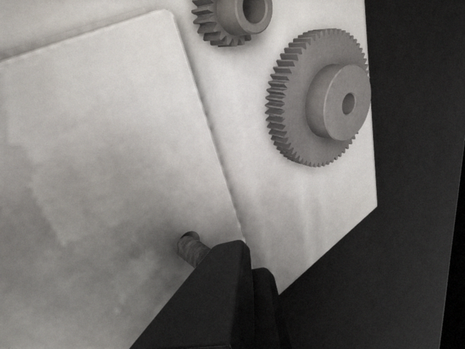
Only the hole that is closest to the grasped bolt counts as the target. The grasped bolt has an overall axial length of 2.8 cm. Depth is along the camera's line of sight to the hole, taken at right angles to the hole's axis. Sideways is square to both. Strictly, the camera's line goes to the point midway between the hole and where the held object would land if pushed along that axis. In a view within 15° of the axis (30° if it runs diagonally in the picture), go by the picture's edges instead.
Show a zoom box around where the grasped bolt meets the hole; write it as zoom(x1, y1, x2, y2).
zoom(130, 200, 230, 300)
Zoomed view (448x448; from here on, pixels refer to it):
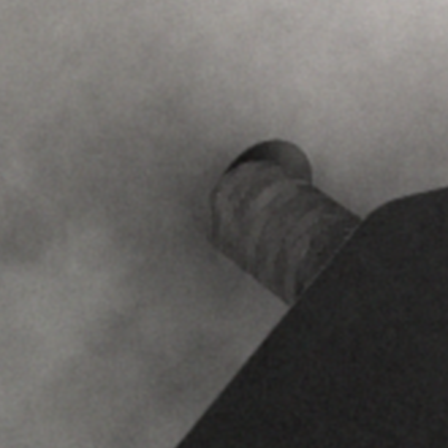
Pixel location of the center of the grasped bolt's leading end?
[248, 205]
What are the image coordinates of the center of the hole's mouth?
[265, 192]
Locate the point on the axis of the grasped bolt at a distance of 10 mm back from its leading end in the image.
[319, 257]
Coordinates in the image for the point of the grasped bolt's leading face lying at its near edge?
[216, 179]
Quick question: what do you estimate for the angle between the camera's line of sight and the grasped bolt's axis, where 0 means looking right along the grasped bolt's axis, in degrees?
41
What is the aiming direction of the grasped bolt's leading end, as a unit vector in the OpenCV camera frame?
[-0.63, -0.23, 0.74]
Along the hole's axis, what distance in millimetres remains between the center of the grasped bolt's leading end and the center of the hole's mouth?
3 mm
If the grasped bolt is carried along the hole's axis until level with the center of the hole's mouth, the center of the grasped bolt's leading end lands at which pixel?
[227, 188]
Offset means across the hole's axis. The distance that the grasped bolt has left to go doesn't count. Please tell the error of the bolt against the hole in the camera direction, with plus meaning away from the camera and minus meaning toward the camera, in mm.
-3 mm
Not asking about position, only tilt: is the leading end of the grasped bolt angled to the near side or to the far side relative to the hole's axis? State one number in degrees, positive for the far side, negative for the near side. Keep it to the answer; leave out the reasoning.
-1
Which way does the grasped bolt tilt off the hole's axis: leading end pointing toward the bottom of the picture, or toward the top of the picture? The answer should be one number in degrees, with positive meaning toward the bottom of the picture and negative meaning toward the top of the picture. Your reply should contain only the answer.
3
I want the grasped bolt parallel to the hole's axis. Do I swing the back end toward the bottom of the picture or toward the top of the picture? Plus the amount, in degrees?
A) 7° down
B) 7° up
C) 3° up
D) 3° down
D
